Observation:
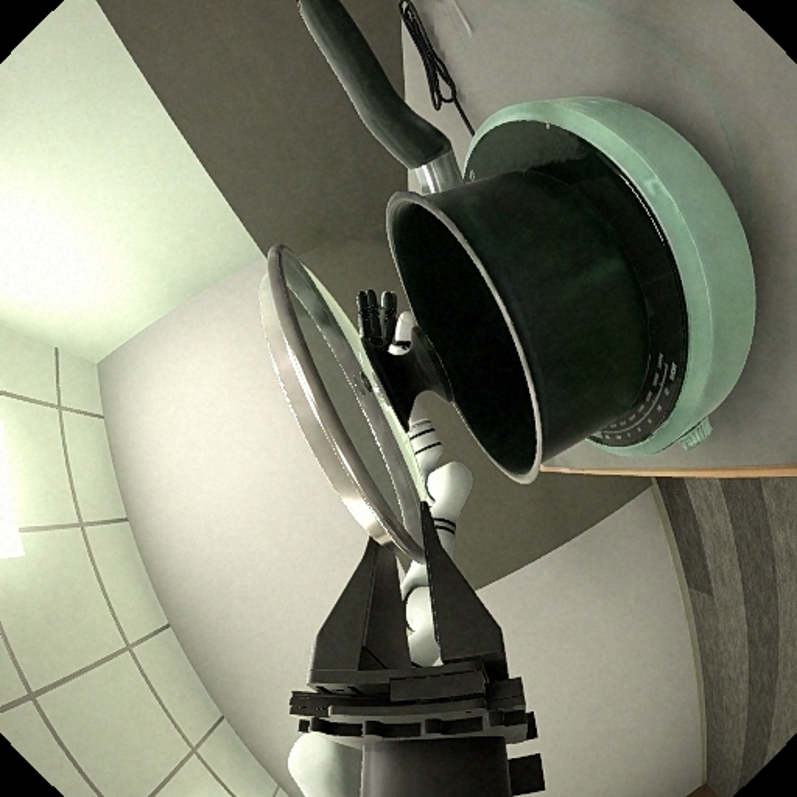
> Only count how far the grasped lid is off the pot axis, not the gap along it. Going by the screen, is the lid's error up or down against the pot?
The error is down on the screen.
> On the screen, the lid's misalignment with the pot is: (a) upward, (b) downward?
(b) downward
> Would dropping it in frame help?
No
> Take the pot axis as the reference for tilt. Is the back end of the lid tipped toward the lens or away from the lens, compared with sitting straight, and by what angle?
Away from the lens, 3°
